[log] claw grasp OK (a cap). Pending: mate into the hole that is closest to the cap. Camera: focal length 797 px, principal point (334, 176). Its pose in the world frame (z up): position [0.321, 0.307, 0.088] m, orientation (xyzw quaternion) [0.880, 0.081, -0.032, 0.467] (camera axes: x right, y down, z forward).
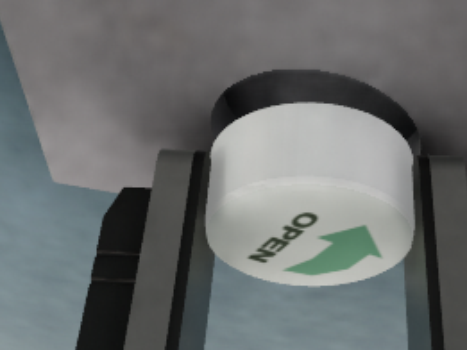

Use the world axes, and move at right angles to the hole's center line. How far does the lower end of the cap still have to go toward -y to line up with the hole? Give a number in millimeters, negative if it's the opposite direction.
-3.7
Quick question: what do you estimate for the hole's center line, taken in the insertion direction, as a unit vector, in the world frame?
[0.00, 0.00, -1.00]
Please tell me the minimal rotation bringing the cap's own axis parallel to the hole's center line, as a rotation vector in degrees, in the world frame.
[0, -7, 0]
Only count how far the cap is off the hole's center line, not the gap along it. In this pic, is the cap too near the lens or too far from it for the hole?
Too far
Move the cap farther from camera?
No
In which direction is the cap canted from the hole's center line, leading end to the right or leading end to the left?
Left
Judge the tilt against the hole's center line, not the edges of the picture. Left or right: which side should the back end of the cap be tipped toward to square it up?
Left
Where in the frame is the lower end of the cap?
(311, 165)
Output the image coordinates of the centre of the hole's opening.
(314, 141)
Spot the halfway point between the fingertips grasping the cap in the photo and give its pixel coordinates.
(310, 218)
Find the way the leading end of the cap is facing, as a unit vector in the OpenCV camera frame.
[0.01, -0.83, 0.55]
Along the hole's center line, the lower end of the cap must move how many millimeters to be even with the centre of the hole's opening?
2.1 mm
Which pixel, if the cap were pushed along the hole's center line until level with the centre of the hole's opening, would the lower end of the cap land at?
(313, 155)
